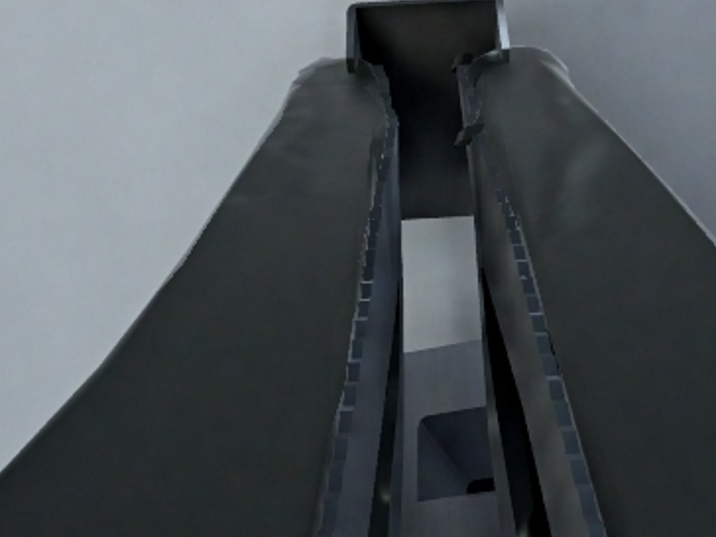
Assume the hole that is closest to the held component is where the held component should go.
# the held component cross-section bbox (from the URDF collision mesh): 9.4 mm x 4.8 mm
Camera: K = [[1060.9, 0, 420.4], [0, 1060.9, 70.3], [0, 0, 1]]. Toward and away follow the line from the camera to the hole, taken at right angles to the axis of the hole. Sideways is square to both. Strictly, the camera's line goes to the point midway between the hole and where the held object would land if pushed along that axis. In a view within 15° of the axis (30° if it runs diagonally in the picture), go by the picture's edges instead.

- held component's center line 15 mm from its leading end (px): [431, 96]

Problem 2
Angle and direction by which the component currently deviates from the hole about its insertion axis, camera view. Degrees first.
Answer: 2° counterclockwise

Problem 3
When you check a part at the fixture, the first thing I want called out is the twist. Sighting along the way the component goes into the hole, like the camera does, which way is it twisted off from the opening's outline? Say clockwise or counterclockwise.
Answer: counterclockwise

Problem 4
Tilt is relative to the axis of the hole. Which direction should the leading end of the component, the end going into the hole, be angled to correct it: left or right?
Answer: right

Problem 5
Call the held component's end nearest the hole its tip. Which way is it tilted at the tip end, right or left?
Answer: left
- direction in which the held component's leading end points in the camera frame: [0.05, 0.71, 0.70]
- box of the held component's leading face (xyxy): [376, 209, 508, 271]

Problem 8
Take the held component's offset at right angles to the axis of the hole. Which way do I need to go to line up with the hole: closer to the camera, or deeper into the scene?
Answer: Closer to the camera.

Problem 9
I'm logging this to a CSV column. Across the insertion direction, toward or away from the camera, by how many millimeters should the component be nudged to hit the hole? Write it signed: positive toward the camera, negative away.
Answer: 8
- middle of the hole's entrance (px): [488, 447]
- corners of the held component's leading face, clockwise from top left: [376, 217], [502, 209], [508, 263], [376, 271]
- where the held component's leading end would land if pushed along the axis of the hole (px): [496, 336]
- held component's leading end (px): [440, 239]

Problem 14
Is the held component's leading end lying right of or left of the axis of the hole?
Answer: right
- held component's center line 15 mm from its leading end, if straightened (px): [364, 107]
